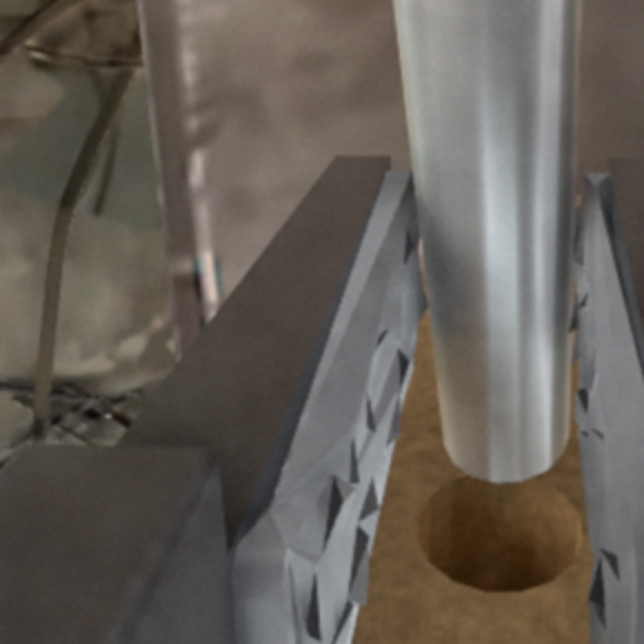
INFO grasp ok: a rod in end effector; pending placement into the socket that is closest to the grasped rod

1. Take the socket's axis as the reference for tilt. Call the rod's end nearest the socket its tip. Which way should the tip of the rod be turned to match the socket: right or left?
Left

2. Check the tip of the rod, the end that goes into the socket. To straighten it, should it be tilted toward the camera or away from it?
Toward the camera

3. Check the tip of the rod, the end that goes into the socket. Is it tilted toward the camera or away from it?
Away from it
